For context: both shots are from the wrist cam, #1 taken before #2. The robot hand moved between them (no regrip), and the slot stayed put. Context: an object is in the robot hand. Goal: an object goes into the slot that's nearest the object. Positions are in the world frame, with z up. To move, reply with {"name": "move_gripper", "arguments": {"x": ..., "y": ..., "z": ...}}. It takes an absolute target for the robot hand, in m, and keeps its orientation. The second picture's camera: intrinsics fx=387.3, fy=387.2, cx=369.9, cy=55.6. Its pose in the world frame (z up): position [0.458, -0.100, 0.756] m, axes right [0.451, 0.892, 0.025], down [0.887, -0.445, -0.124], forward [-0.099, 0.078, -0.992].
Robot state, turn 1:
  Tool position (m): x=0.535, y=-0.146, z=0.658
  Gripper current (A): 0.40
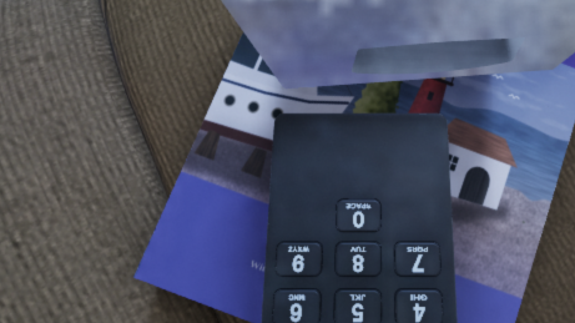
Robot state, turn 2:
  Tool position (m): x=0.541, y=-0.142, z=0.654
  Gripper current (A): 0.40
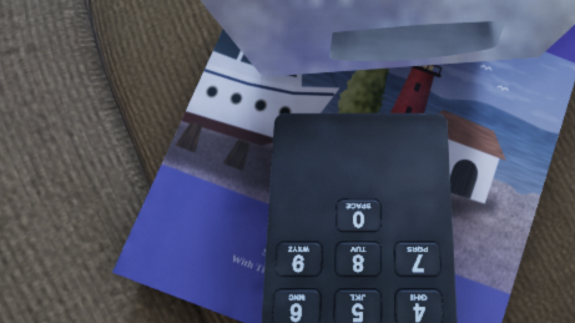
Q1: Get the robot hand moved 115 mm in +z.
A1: {"name": "move_gripper", "arguments": {"x": 0.541, "y": -0.142, "z": 0.769}}
